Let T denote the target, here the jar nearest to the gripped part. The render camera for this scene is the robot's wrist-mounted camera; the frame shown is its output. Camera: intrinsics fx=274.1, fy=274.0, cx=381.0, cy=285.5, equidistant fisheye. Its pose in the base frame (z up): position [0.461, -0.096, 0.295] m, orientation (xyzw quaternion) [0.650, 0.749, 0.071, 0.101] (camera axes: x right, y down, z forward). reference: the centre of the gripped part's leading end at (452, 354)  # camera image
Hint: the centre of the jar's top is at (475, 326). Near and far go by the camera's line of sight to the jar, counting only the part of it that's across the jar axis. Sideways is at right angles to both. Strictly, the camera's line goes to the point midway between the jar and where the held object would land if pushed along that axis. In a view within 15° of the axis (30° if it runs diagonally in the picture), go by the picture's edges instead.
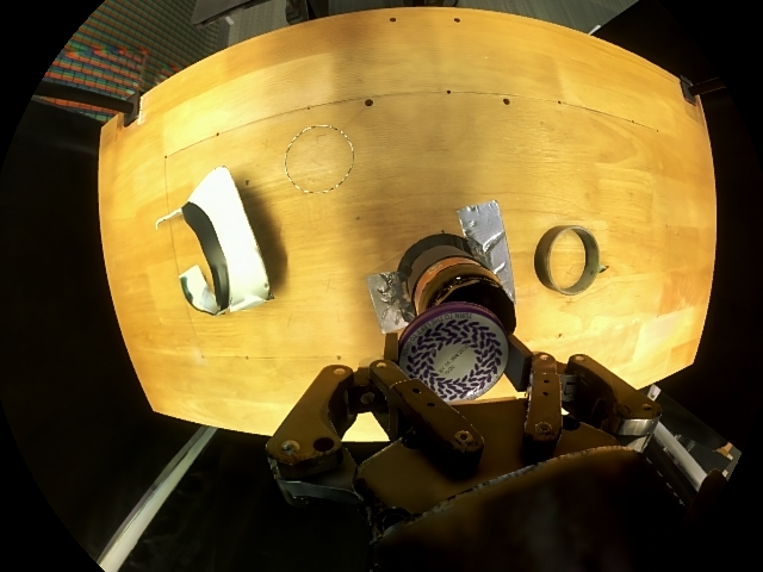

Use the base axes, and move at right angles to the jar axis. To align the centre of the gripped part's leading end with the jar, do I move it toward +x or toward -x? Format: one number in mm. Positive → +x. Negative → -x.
-10
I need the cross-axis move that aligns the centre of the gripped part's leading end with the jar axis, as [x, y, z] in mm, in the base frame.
[-10.4, 17.5, 0.0]
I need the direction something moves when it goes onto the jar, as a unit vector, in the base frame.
[0.00, 0.00, -1.00]
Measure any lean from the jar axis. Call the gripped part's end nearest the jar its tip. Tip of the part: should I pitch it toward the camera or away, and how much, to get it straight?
Away, 4°
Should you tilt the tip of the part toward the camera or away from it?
away
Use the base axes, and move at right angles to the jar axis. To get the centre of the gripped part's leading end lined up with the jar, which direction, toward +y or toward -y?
+y
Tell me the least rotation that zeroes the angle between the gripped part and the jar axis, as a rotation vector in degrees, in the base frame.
[1, -4, 0]
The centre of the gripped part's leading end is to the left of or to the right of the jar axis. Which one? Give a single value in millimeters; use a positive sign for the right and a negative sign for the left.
-20
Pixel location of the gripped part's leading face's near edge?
(426, 309)
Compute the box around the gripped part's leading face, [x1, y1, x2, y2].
[395, 301, 506, 397]
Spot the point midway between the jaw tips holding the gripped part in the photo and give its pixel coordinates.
(448, 342)
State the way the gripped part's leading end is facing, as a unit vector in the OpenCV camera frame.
[0.05, -0.31, 0.95]
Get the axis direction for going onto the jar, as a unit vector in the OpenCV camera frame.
[0.06, -0.24, 0.97]
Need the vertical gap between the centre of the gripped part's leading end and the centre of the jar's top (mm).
23
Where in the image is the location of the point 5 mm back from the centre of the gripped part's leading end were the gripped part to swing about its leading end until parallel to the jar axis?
(454, 358)
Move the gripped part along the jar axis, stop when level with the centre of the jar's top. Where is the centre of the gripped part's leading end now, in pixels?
(446, 338)
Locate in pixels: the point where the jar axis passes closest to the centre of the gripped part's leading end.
(485, 341)
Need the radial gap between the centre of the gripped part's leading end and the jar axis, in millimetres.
20
